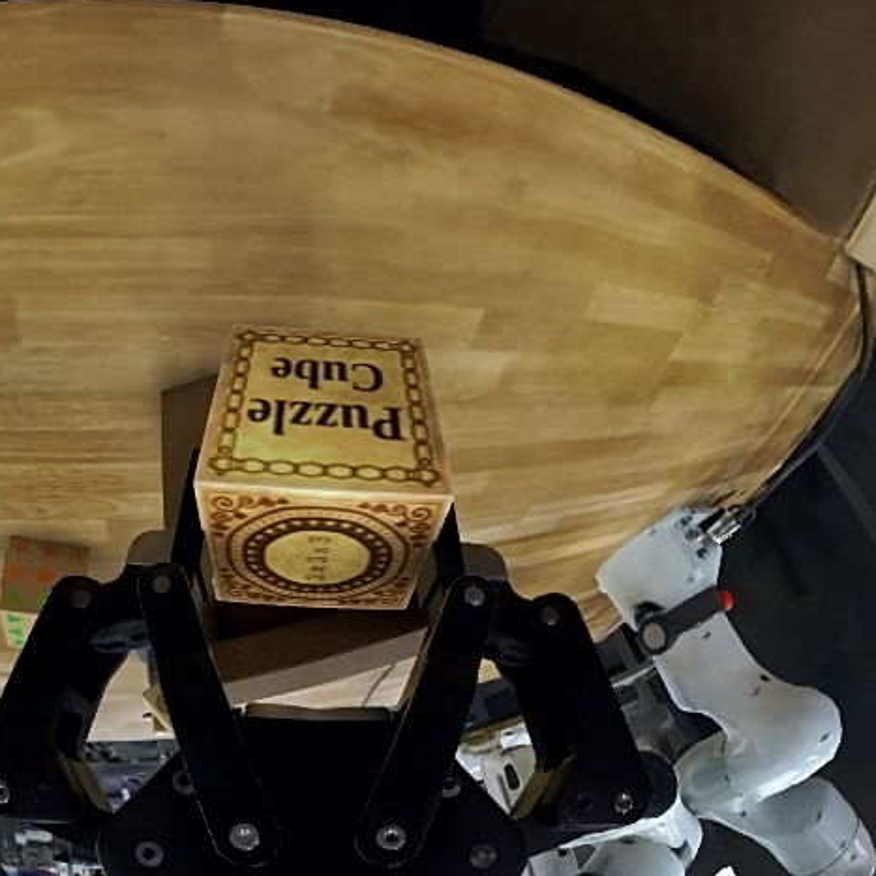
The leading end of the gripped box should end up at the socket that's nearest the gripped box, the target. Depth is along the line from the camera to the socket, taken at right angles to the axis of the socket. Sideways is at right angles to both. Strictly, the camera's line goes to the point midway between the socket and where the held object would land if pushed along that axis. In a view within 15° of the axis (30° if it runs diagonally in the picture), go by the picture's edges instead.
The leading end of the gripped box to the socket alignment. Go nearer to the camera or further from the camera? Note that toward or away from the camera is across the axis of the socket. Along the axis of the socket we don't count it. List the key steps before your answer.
Leading end at [313, 526], socket at [273, 544]
Gap along the axis ≈ 11.2 mm
Pushed straight in, it lands at [320, 542]
Its miss has a component of 18.0 px nearer to the camera
Scale that way ≈ 2.39 px/mm
Offset = 18.0 / 2.39 = 7.5 mm
Answer: further
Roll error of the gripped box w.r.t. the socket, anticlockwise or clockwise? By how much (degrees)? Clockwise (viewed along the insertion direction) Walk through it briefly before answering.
Across its leading end, its midline runs from [227, 520] to [398, 529]
Matched to the socket, that would run from [227, 537] to [395, 513]
So it's rolled about 14° clockwise
Answer: 14 degrees clockwise
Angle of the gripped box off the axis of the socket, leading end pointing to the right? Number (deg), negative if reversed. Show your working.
Leading end at [313, 526]
50 mm back along its center line: [324, 419]
If it were straight, that would be at [273, 429]
The difference has a component of 50.3 px to the right
At about 3.79 px/mm, that's 50.3 / 3.79 = 13.3 mm
Its tail end leans asin(13.3 / 50) = 15° that way, so its leading end points to the left
Answer: -15
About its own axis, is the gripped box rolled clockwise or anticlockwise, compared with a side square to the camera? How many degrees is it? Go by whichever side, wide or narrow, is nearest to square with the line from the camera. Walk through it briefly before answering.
Across its leading end, its midline runs from [227, 520] to [398, 529]
Square to the camera, that would run from [228, 516] to [399, 534]
So it's rolled about 3° anticlockwise
Answer: 3 degrees anticlockwise
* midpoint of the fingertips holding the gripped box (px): [318, 465]
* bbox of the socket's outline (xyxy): [189, 455, 380, 645]
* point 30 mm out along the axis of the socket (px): [248, 499]
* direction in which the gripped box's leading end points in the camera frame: [-0.09, 0.74, 0.67]
